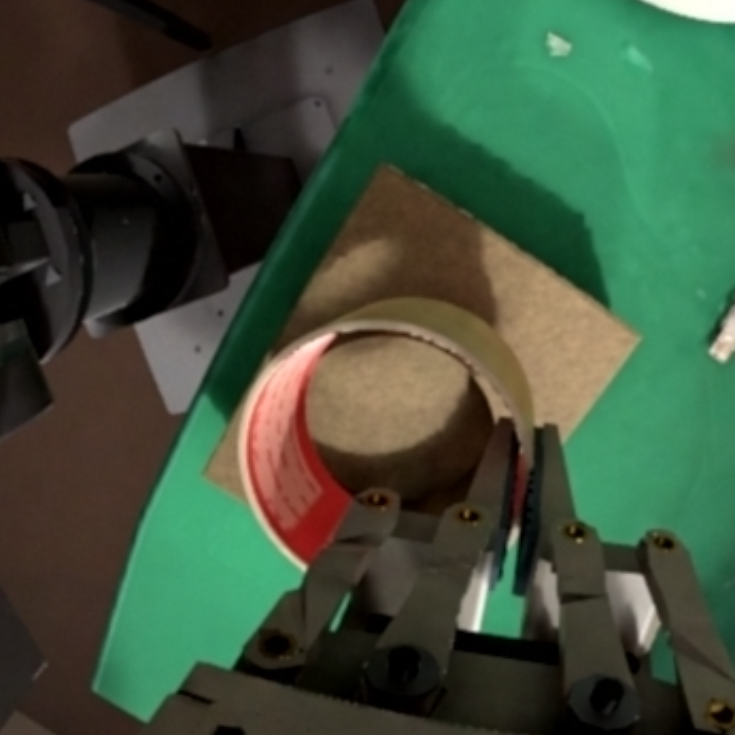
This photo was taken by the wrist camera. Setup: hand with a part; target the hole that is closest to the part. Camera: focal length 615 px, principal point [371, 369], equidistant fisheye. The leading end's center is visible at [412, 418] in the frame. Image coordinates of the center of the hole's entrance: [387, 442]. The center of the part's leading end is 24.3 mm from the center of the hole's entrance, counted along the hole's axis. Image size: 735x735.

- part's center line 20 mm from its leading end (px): [400, 437]
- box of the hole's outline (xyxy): [281, 337, 496, 533]
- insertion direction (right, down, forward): [0.11, -0.29, 0.95]
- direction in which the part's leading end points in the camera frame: [0.25, -0.22, 0.94]
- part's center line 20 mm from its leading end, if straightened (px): [409, 442]
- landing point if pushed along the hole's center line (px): [416, 394]

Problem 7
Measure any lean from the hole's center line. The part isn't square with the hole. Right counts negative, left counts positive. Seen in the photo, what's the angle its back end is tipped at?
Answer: 9°

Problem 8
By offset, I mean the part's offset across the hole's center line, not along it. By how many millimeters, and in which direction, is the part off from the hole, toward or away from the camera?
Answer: 21.4 mm toward the camera

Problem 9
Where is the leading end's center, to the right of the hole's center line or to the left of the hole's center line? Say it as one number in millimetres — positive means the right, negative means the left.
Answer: 7.3

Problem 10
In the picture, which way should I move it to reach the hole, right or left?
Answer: left
